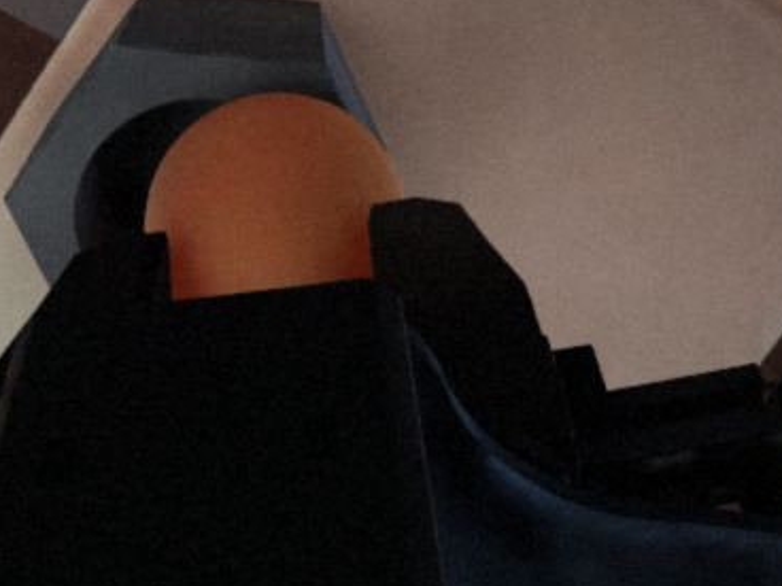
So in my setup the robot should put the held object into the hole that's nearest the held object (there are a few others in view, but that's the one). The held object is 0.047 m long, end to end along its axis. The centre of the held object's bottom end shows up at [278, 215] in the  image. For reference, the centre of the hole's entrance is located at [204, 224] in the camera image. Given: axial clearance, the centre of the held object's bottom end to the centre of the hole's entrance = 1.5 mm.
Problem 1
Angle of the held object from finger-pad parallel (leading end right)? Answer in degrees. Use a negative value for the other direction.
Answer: -0.9
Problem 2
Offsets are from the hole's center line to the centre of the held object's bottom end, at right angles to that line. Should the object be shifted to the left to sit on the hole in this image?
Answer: Yes
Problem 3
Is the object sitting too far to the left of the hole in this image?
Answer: No
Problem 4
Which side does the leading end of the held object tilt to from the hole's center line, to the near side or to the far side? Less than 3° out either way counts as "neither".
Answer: neither
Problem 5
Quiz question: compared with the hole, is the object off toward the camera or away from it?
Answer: Toward it
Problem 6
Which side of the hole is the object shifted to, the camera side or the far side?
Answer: The camera side, 3.1 mm.
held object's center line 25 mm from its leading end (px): [278, 284]
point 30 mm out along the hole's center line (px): [190, 310]
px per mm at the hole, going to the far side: 6.5
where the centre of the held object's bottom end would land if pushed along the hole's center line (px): [278, 211]
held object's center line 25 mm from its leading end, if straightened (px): [277, 284]
